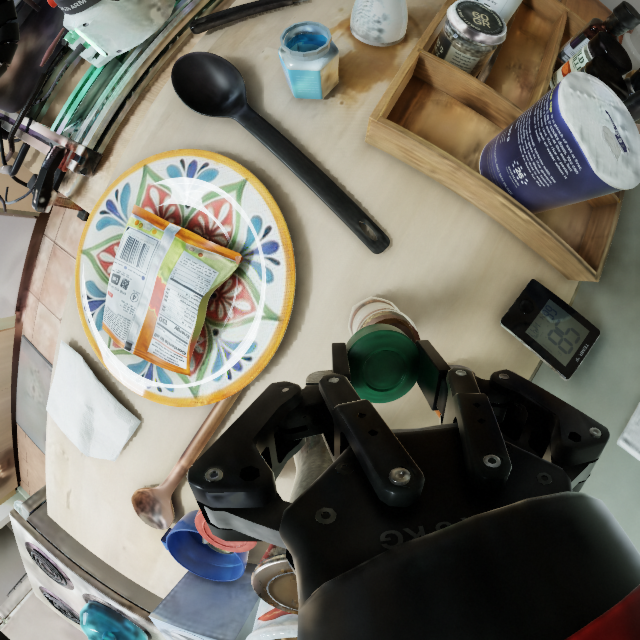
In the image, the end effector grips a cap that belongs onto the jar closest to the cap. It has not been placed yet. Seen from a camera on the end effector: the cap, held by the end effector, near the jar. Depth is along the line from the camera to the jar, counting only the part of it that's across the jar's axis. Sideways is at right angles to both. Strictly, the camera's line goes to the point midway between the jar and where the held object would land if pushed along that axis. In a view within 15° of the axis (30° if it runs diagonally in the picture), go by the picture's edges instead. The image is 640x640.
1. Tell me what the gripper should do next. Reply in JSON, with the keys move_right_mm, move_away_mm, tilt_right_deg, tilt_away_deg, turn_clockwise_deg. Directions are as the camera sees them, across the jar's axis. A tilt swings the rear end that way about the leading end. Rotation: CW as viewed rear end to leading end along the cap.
{"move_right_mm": 9.2, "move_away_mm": 0.2, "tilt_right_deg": 0, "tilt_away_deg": -6, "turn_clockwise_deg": 0}
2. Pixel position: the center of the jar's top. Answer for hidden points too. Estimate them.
(391, 348)
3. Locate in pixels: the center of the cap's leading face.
(378, 357)
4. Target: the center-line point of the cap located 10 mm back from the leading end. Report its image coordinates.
(381, 364)
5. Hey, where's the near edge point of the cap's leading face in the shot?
(361, 328)
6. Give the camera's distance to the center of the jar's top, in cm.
18.2 cm
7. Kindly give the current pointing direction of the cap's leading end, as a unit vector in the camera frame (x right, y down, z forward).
[0.01, -0.24, 0.97]
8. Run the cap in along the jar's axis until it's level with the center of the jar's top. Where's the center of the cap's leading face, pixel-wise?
(377, 356)
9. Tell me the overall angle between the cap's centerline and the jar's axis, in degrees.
6.4
